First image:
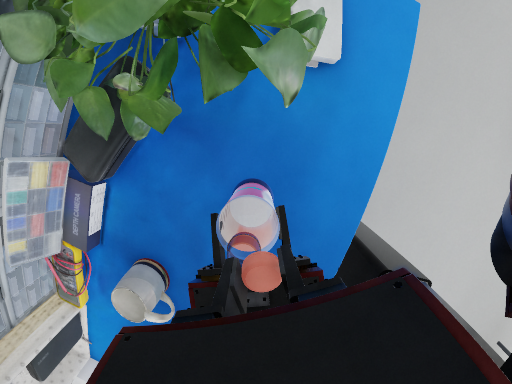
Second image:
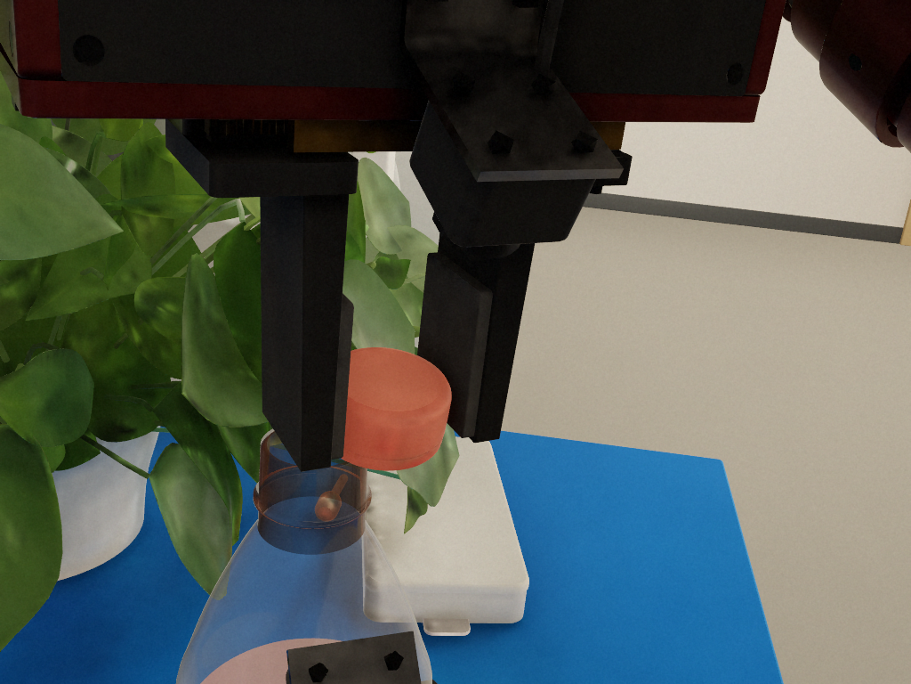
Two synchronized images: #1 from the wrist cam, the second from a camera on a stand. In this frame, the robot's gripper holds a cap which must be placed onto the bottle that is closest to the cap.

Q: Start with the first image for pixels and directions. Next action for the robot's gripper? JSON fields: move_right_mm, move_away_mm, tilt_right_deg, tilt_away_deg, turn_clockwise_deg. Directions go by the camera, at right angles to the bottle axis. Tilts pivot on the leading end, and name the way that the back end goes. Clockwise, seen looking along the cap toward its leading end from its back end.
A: {"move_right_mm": -14.8, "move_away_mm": -3.9, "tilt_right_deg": -3, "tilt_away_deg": -11, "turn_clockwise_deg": 0}
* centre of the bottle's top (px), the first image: (242, 257)
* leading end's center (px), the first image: (261, 266)
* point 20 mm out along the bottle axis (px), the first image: (240, 269)
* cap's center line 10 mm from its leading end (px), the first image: (262, 274)
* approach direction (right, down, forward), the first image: [0.02, -0.19, 0.98]
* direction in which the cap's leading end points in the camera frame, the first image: [-0.03, -0.37, 0.93]
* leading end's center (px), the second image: (379, 431)
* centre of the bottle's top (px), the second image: (314, 443)
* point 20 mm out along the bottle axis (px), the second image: (318, 366)
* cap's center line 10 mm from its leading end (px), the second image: (385, 396)
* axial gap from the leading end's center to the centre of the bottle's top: 6 mm
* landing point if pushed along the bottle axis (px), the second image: (378, 452)
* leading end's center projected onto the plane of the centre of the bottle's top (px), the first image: (261, 262)
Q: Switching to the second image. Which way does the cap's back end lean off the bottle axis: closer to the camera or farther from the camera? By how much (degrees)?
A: closer, 10°
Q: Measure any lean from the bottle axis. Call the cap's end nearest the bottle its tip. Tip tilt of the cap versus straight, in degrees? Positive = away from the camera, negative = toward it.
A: +10°
